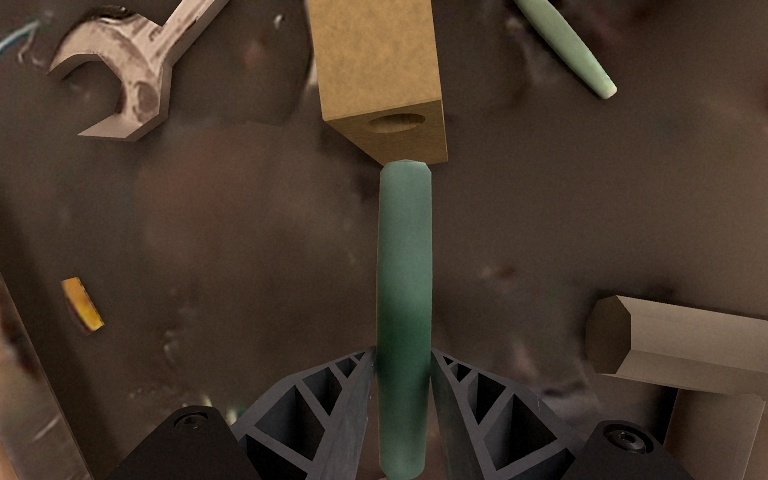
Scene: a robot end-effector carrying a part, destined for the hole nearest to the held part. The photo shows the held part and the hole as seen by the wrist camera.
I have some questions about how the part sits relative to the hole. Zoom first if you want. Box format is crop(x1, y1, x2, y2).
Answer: crop(200, 60, 520, 380)
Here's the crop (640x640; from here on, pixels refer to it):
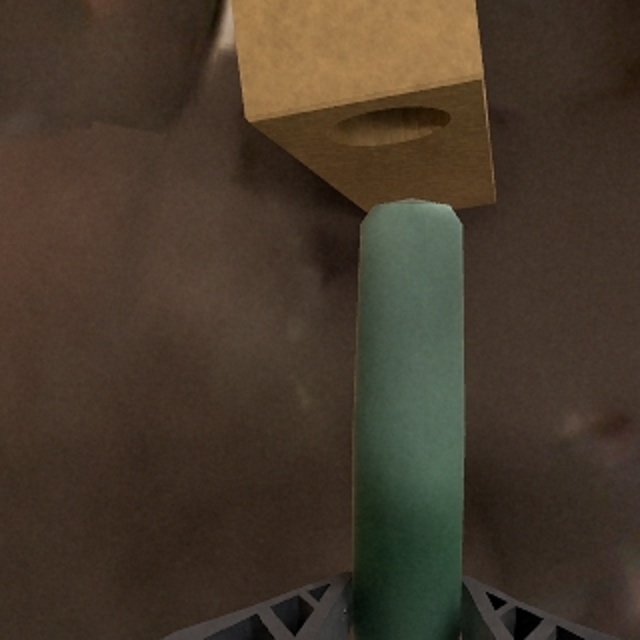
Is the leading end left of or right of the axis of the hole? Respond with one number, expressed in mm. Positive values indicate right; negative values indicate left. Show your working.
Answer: Leading end at (411, 198), hole at (388, 127)
Gap along the axis ≈ 9.5 mm
Pushed straight in, it lands at (403, 129)
Its miss has a component of 14.7 px right
Scale that way ≈ 7.4 px/mm
Offset = 14.7 / 7.4 = 2.0 mm
Answer: 2.0
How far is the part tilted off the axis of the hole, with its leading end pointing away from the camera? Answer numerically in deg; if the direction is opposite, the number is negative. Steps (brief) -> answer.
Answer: If it were straight, the part would be seen about 80° from end-on
It's seen about 86° from end-on
Its back end leans 86 - 80 = 6° away from the camera, so its leading end points towards the camera
Answer: -6
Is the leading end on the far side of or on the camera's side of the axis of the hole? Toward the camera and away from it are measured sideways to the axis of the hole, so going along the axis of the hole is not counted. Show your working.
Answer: Leading end at (411, 198), hole at (388, 127)
Gap along the axis ≈ 9.5 mm
Pushed straight in, it lands at (403, 129)
Its miss has a component of 3.3 px away from the camera
Scale that way ≈ 2.05 px/mm
Offset = 3.3 / 2.05 = 1.6 mm
Answer: Far side
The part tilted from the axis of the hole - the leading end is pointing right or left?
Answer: Right
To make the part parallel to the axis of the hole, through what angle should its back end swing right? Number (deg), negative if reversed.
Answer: 8
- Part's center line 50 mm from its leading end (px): (405, 546)
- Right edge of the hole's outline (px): (451, 118)
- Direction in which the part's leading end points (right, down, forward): [0.01, -0.99, -0.14]
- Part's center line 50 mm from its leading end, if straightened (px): (454, 557)
